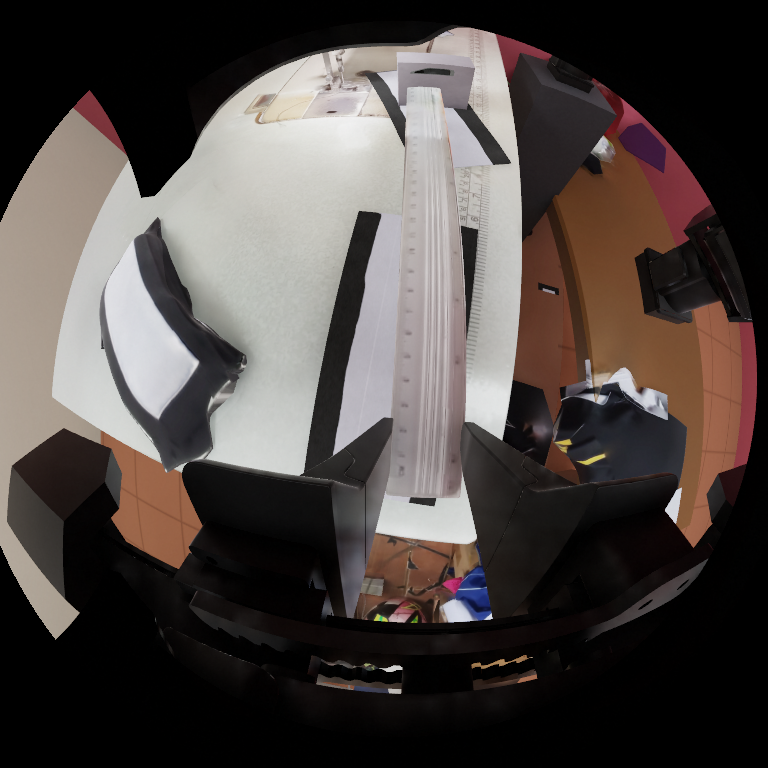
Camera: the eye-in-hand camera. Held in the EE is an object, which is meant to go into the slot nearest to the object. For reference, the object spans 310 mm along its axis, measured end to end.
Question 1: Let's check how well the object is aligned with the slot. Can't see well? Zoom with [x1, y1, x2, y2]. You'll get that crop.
[390, 60, 490, 160]
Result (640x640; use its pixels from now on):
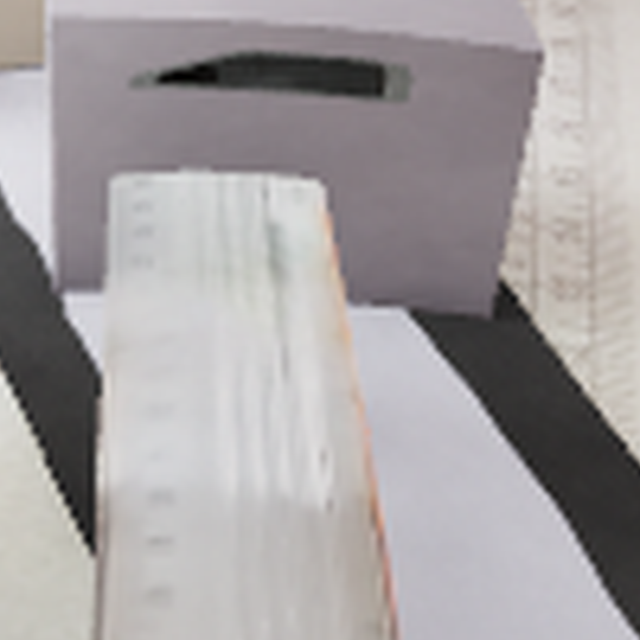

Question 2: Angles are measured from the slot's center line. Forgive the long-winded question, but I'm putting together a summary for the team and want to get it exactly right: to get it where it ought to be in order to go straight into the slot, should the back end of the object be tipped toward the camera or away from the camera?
Away

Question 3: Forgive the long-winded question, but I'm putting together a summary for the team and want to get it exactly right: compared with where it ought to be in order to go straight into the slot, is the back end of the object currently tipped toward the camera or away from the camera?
Toward

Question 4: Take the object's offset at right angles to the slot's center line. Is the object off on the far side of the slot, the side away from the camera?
Yes

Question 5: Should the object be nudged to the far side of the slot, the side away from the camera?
No

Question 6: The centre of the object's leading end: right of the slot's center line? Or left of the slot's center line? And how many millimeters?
left, 11 mm

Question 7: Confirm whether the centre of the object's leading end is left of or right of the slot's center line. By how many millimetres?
left, 11 mm
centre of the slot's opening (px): (272, 72)
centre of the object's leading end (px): (215, 177)
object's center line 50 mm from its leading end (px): (227, 312)
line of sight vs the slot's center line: 26°
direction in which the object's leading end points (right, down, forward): [0.06, -0.99, 0.15]
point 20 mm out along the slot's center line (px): (285, 122)

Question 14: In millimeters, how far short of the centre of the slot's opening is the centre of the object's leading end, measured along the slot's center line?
Hard to tell from this far: roughly 27 to 61 mm. A closer look would help.
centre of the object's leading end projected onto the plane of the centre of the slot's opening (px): (201, 95)
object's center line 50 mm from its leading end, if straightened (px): (243, 346)
